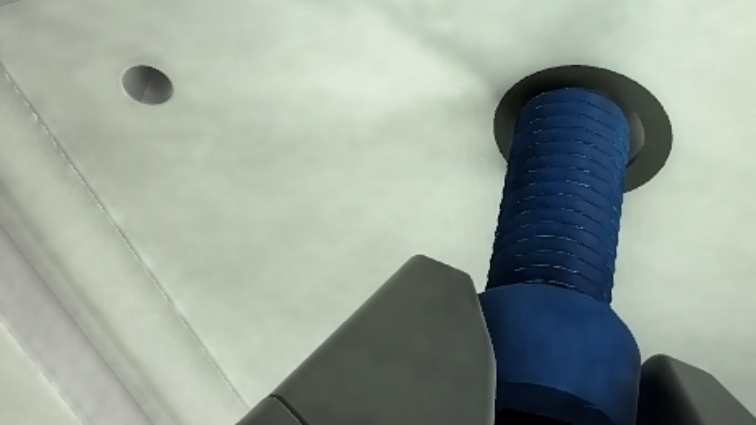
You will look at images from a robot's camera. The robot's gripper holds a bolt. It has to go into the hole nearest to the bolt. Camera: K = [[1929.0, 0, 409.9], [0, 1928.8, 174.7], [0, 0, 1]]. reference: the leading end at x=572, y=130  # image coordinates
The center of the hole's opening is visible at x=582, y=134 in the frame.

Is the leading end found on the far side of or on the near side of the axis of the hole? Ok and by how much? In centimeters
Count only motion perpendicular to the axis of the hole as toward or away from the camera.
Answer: 0.2 cm to the near side
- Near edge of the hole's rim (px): x=589, y=87
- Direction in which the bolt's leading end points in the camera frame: [0.16, -0.69, 0.70]
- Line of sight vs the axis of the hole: 42.5°
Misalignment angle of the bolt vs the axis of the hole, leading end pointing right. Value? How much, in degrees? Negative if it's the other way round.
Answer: -0.2
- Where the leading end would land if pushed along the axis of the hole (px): x=574, y=116
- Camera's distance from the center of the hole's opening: 13.8 cm
